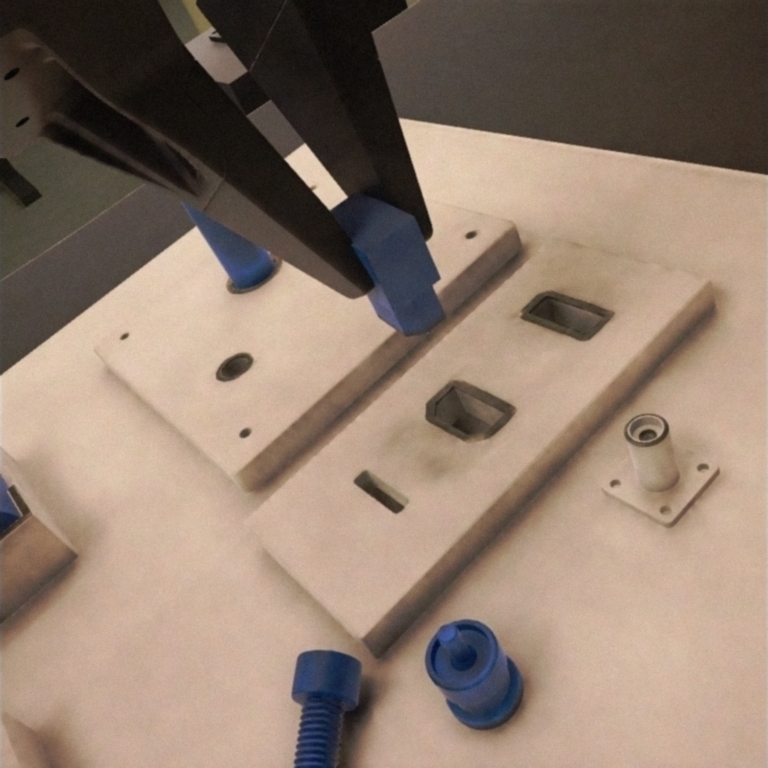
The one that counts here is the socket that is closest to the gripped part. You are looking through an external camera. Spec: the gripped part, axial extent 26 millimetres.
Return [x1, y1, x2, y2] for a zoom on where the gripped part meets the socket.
[240, 160, 570, 490]
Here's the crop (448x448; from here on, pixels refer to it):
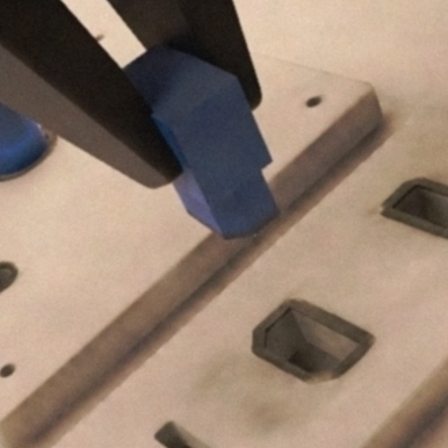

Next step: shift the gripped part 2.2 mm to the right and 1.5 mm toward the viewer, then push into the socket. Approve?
Yes. It's already straight, so go ahead.
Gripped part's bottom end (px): (227, 210)
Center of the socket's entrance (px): (305, 342)
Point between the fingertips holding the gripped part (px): (209, 145)
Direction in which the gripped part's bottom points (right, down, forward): [0.37, 0.67, 0.64]
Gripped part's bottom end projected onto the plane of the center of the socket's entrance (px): (291, 342)
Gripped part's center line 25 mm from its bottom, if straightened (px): (165, 82)
